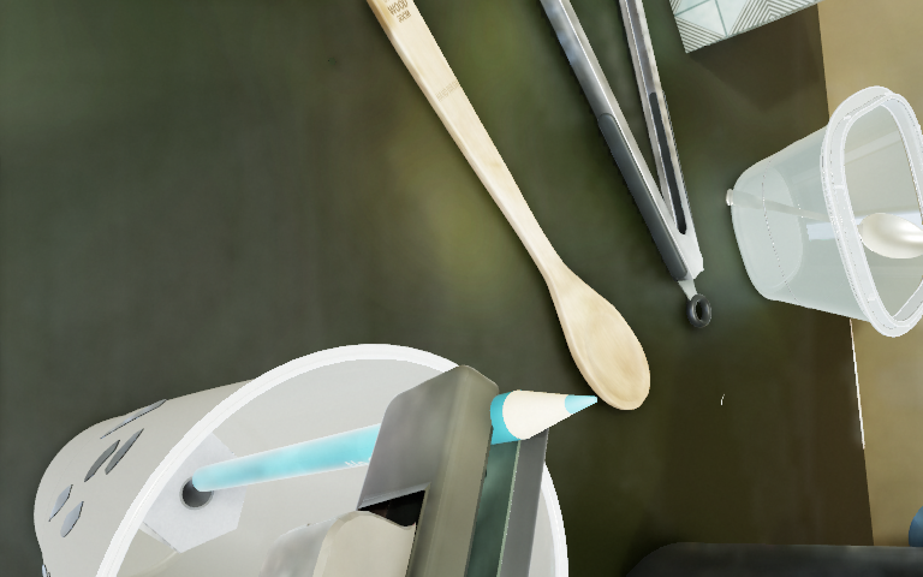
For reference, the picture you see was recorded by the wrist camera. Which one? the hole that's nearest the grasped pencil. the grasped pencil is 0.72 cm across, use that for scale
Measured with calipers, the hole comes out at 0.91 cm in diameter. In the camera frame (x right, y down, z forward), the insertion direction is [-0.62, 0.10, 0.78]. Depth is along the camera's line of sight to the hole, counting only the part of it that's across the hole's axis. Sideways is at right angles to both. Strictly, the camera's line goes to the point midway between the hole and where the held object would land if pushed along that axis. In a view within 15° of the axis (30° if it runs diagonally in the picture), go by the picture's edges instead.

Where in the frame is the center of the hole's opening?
(197, 492)
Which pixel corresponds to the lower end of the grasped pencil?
(203, 479)
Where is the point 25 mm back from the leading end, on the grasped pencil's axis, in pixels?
(235, 472)
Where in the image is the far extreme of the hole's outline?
(210, 496)
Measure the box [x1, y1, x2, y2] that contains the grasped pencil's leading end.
[190, 466, 215, 492]
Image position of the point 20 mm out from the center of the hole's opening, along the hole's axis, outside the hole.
(219, 500)
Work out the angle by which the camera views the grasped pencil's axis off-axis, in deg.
19.0°
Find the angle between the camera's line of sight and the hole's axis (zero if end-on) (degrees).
20.0°
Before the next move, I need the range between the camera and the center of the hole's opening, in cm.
24.7 cm
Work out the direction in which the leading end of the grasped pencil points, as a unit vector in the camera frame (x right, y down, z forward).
[-0.61, 0.27, 0.75]
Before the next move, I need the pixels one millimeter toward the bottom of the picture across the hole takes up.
3.5
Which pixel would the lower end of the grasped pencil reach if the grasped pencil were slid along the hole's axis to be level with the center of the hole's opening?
(185, 473)
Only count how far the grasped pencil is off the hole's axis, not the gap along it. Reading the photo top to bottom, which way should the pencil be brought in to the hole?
Toward the bottom
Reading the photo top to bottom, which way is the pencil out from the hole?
Toward the top
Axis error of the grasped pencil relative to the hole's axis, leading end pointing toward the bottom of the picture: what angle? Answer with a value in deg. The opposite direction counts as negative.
9.2
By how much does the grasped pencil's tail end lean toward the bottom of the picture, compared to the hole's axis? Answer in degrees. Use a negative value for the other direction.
-9.2
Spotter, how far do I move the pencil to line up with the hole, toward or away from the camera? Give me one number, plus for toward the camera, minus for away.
-6 mm
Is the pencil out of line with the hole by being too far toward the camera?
Yes
